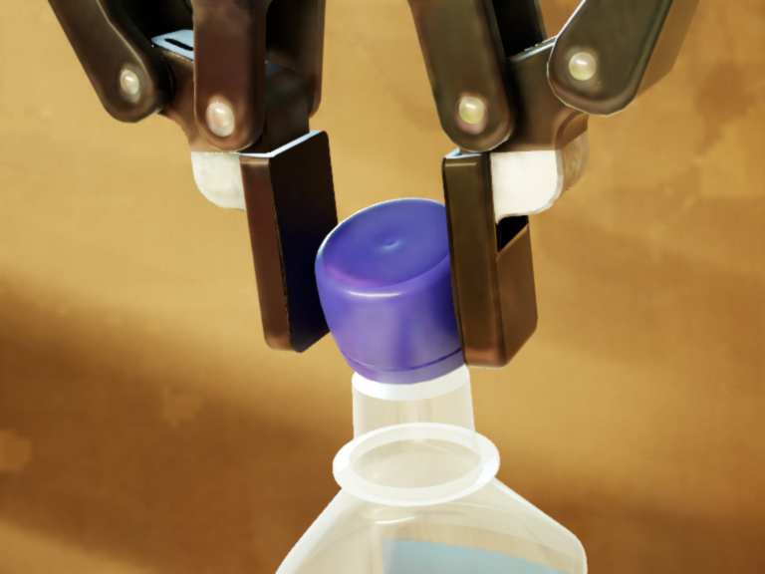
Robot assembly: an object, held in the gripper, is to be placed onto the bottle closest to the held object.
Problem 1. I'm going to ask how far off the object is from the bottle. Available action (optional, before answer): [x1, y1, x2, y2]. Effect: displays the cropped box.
[280, 170, 610, 500]
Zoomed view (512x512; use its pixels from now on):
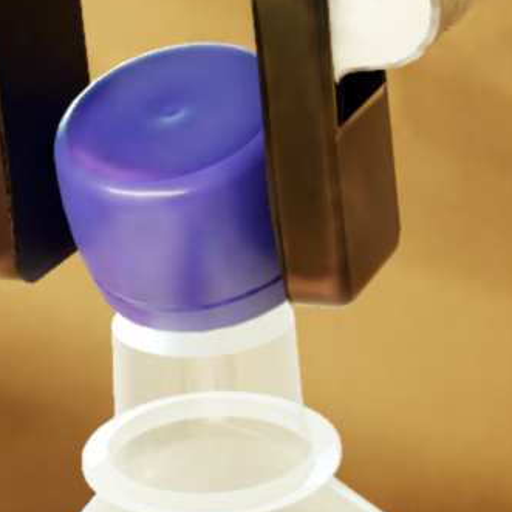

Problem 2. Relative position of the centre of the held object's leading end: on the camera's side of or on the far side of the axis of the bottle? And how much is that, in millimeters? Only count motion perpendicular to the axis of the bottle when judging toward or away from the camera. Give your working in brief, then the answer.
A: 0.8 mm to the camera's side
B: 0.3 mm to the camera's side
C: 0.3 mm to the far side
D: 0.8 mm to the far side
Leading end at (213, 250), bottle at (203, 318)
Gap along the axis ≈ 9.3 mm
Pushed straight on, it lands at (218, 319)
Its miss has a component of 2.5 px towards the camera
Scale that way ≈ 3.17 px/mm
Offset = 2.5 / 3.17 = 0.8 mm
=> A

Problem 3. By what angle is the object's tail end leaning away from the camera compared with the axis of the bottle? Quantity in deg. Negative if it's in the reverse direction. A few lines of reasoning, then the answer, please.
If it were straight, the object would be seen about 69° from end-on
It's seen about 50° from end-on
Its tail end leans 69 - 50 = 19° towards the camera, so its leading end points away from the camera
=> -19

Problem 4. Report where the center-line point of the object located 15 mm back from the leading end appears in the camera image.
(185, 157)

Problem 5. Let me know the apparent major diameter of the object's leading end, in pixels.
245

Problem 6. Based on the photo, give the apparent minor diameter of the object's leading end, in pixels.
158

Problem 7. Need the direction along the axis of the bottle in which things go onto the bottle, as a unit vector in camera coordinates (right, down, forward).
[0.07, 0.94, 0.32]

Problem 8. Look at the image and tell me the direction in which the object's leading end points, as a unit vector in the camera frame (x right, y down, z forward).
[0.24, 0.75, 0.61]

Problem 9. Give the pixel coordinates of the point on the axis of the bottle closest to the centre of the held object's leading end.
(198, 248)
